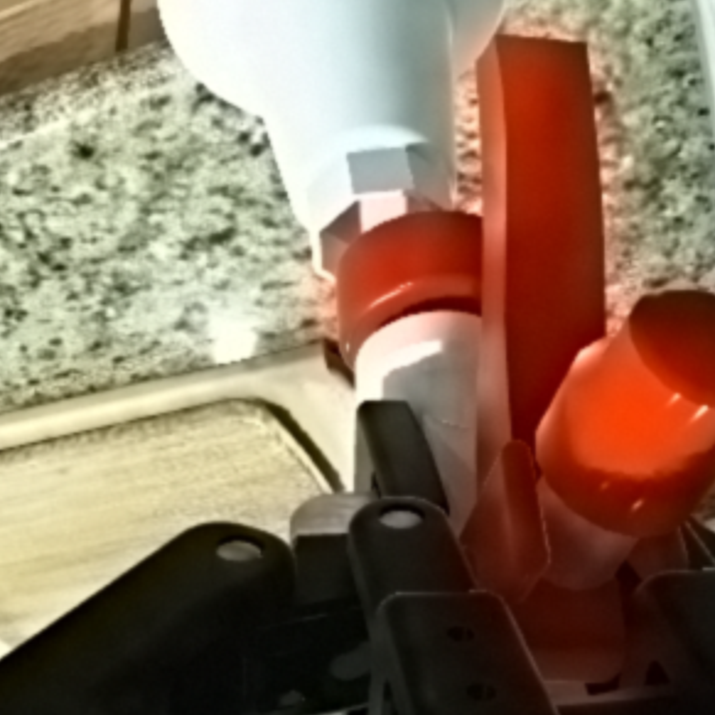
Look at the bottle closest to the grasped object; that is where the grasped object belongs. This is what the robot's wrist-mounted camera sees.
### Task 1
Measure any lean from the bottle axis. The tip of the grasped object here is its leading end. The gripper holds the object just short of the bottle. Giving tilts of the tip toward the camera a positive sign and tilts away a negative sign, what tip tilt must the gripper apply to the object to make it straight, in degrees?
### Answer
-3°
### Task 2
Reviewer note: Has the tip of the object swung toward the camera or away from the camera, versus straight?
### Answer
The tip has swung 3° toward the camera.
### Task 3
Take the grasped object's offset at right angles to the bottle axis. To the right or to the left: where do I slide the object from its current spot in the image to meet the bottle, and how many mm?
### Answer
To the left, 7 mm
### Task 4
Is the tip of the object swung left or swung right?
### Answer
It's swung right.
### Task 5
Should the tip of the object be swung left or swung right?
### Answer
It should be swung left.
